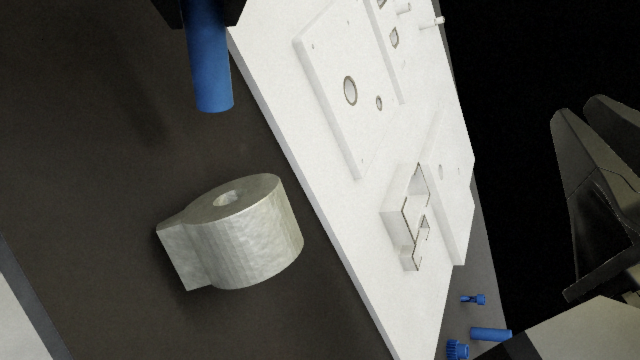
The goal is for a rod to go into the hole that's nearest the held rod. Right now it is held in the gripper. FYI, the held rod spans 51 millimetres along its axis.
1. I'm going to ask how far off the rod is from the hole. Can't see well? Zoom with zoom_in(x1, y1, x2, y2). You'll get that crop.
zoom_in(50, 0, 390, 340)
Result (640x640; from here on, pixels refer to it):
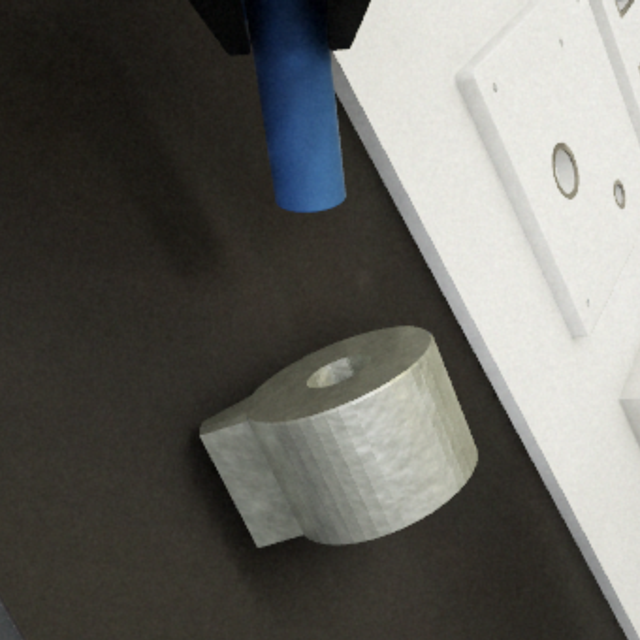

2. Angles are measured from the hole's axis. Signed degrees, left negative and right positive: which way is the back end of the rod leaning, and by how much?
+13.7°

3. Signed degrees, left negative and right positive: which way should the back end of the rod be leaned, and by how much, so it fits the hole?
-13.7°

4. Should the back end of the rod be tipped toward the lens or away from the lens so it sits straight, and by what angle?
Away from the lens, 16.7°
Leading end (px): x=311, y=203
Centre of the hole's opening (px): x=338, y=370
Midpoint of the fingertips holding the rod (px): x=294, y=33
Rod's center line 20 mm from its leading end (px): x=299, y=109
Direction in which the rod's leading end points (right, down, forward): [0.00, 0.85, 0.53]
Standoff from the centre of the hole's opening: 36.6 mm
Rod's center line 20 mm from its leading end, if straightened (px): x=272, y=110
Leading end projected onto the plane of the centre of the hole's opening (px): x=375, y=355
